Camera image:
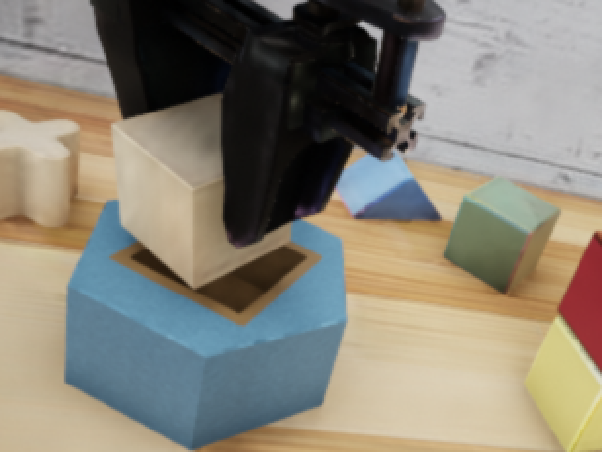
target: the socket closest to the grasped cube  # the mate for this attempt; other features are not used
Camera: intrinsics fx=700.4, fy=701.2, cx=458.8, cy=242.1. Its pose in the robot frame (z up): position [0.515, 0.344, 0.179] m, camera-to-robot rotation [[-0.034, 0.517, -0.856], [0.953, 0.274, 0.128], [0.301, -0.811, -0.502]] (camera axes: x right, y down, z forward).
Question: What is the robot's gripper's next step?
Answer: Tilt the grasped cube's back end 6 degrees right and 6 degrees away from the camera, pivoting on its leading end. Twist it 17 degrees counterclockwise, as seen from its back end. Shift the grasped cube 4.7 mm right and 2.7 mm toward the camera. Then slide it straight in.

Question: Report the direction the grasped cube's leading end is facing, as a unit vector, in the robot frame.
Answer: [-0.13, 0.07, -0.99]

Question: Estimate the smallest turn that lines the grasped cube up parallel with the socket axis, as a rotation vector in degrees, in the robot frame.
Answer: [-4, -7, 0]

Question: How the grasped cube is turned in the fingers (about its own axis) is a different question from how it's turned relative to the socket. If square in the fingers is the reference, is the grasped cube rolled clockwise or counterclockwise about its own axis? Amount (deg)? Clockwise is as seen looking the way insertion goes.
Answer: clockwise, 1 degree

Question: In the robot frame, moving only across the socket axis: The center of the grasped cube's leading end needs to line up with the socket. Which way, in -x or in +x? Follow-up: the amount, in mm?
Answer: +x, 1.6 mm
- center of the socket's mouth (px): (223, 257)
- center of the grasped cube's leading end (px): (208, 234)
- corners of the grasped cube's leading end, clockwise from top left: (120, 225), (220, 186), (291, 242), (193, 291)
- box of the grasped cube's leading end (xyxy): [120, 186, 291, 291]
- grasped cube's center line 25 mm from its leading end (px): (208, 152)
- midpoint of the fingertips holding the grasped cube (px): (221, 189)
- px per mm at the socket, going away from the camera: 2.3
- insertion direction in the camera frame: [-0.30, 0.81, 0.50]
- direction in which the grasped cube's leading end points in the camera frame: [-0.22, 0.76, 0.62]
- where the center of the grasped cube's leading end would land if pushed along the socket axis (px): (205, 248)
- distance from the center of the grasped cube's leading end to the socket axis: 5.4 mm
